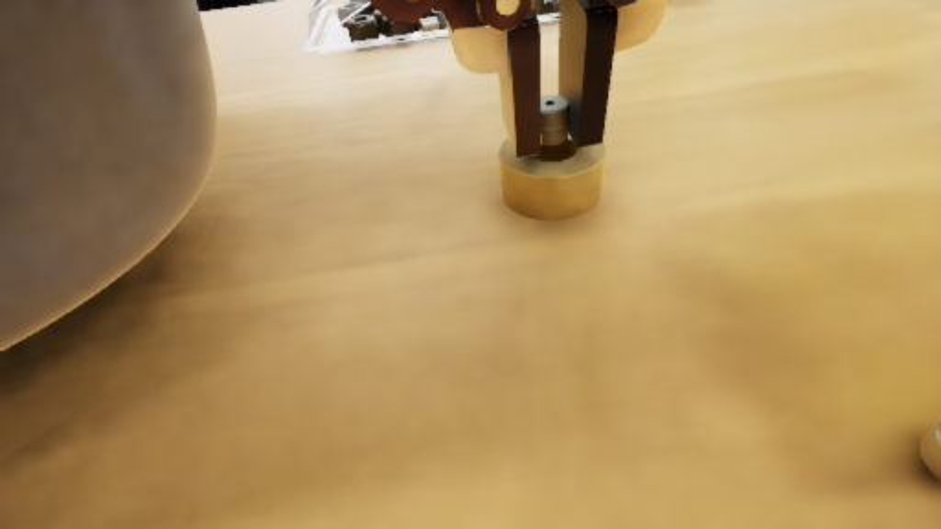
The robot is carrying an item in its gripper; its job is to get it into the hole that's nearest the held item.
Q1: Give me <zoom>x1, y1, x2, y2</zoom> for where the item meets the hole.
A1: <zoom>470, 30, 660, 220</zoom>
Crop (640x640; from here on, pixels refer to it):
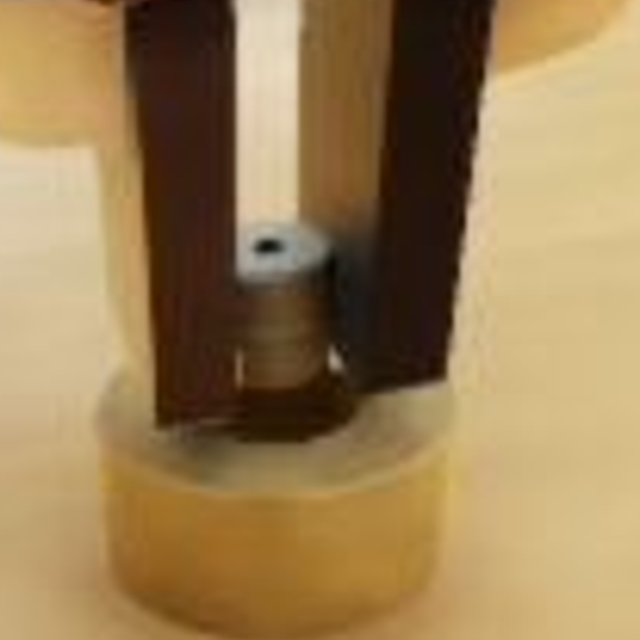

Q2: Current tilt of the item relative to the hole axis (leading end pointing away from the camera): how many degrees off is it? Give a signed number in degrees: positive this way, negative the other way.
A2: +6

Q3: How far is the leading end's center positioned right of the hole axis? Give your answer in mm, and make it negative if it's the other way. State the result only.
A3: -1

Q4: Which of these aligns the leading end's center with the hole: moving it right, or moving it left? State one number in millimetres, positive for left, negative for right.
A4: -1

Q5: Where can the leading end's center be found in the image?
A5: (269, 357)

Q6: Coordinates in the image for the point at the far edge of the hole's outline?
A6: (275, 359)

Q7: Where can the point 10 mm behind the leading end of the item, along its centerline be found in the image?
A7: (269, 250)

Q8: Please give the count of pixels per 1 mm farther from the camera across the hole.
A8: 5.5

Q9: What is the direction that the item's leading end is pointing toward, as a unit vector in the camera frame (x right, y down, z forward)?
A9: [0.13, 0.67, 0.73]

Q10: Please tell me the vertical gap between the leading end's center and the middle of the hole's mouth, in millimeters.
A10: 4

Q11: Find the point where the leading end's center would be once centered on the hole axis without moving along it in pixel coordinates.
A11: (275, 356)

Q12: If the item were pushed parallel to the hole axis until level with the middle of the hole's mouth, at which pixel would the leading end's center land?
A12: (268, 400)

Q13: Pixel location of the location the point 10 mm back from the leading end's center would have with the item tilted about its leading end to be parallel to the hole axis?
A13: (271, 245)
